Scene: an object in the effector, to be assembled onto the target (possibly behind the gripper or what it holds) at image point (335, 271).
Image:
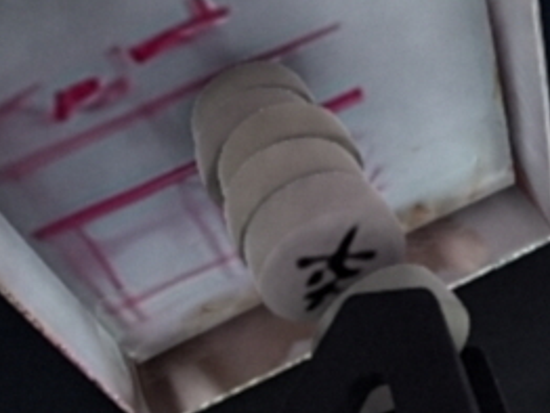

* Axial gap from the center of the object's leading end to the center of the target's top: 5 mm
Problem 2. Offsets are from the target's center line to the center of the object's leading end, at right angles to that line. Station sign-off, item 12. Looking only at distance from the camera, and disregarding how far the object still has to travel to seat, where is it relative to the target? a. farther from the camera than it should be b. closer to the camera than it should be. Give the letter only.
a
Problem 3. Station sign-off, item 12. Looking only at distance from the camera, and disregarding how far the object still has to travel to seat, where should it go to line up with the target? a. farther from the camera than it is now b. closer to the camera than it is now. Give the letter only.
b
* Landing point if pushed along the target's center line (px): [364, 301]
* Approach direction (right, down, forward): [-0.37, -0.72, 0.59]
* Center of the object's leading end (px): [374, 321]
